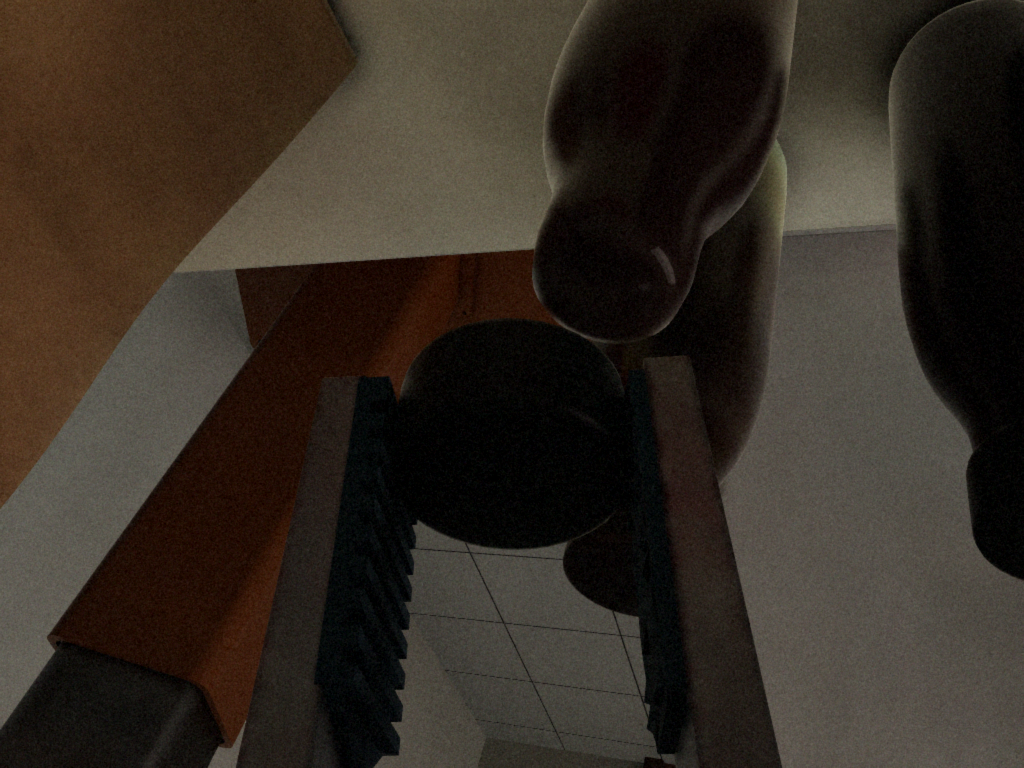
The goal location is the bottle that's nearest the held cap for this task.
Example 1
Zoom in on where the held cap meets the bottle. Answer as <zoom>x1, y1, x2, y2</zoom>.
<zoom>390, 100, 770, 480</zoom>
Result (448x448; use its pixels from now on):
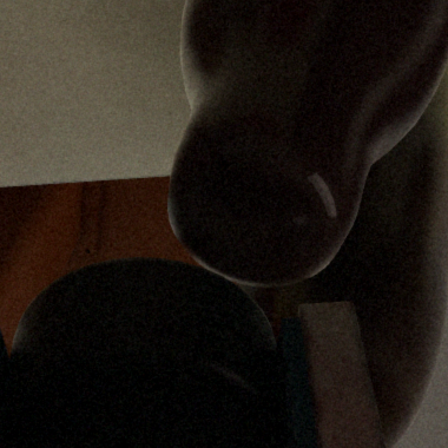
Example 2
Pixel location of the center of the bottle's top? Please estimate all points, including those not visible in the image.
(250, 228)
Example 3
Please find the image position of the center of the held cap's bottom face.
(145, 354)
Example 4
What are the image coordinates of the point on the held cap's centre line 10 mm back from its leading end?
(142, 417)
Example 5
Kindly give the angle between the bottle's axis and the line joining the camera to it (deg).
40
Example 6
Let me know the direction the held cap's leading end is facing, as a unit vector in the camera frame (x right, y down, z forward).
[0.03, -0.70, 0.71]
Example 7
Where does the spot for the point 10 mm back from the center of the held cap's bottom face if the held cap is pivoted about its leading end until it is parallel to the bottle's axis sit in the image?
(121, 415)
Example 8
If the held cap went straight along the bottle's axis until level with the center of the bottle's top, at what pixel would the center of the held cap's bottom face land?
(197, 218)
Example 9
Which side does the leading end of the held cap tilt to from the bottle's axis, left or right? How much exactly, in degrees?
13° left
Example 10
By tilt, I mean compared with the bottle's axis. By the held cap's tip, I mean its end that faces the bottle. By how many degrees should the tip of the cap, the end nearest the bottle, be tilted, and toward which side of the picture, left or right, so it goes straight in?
13° to the right
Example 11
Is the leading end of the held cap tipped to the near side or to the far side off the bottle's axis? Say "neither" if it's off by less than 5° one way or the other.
neither
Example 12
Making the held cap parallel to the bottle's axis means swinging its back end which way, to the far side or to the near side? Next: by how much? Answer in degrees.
3° to the far side
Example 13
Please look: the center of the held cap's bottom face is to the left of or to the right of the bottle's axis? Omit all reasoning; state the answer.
left
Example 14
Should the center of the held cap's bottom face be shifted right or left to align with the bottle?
right
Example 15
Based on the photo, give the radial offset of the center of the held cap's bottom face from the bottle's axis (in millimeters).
7.5
